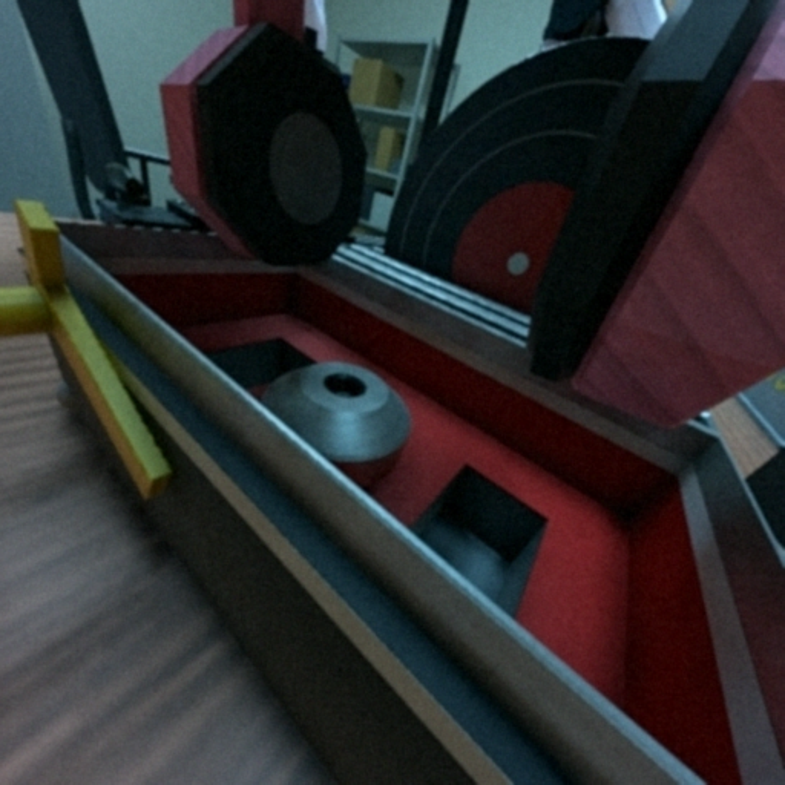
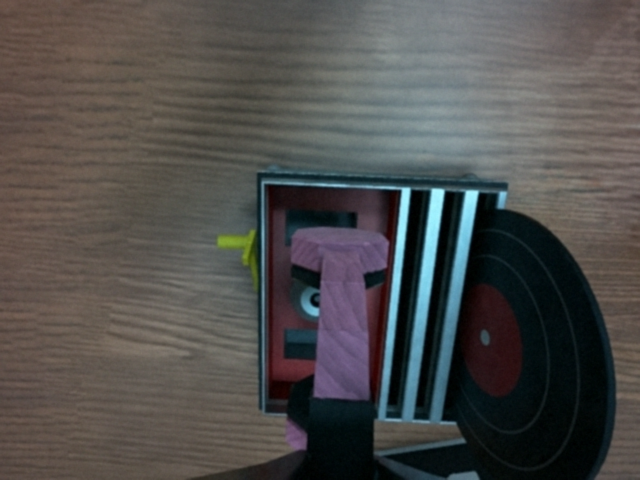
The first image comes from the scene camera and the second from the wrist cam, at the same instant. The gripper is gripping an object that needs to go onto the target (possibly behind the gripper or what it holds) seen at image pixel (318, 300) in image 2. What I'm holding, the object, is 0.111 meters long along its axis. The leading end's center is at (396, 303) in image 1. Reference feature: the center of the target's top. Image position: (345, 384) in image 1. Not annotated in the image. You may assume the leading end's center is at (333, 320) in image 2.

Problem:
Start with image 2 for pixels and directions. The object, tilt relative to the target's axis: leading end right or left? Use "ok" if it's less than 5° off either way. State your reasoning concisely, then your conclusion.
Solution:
Leading end at (333, 320)
50 mm back along its center line: (334, 369)
If it were straight, that would be at (335, 377)
The difference has a component of 1.2 px left
At about 2.35 px/mm, that's 1.2 / 2.35 = 0.5 mm
Its tail end leans asin(0.5 / 50) = 1° that way, so its leading end points right
Answer: ok

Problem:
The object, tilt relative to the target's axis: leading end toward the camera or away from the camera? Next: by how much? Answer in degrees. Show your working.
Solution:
If it were straight, the object would be seen about 29° from end-on
It's seen about 24° from end-on
Its tail end leans 29 - 24 = 5° toward the camera, so its leading end points away from the camera
Answer: away, 5°

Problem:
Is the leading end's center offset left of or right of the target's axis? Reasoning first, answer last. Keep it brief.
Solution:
Leading end at (333, 320), target at (318, 300)
Gap along the axis ≈ 20.9 mm
Pushed straight on, it lands at (333, 304)
Its miss has a component of 15.0 px right
Scale that way ≈ 1.56 px/mm
Offset = 15.0 / 1.56 = 9.6 mm
Answer: right

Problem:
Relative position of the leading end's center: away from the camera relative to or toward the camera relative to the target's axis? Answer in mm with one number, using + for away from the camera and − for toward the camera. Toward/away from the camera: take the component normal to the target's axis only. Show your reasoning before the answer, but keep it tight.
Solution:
Image 2: leading end at (333, 320), target at (318, 300)
Image 1: leading end at (396, 303), target at (345, 384)
Let g be the gap along the axis, d the offset away from image 2's camera, and s the offset to the right in image 2
s ≈ 9.6 mm
In image 2 it looks 10.5 mm out along the axis: 0.43 g + 0.9 d - 0.05 s = 10.5
In image 1 it looks 21.0 mm out along the axis: 0.85 g - 0.32 d + 0.43 s = 21.0
Solving: g = 20.7 mm, d = 2.3 mm
Answer: 2.3
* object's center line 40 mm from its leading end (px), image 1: (441, 68)
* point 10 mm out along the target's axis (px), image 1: (352, 348)
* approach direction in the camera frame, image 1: [-0.25, 0.81, 0.52]
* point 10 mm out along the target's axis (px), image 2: (317, 307)
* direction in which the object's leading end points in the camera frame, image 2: [0.03, -0.17, 0.98]
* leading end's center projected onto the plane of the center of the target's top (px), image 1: (375, 378)

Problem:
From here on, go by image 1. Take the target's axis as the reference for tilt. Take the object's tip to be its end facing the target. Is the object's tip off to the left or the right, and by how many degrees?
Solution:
The right, 4°

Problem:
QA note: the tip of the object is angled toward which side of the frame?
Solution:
Right

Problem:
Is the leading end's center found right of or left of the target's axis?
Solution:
right
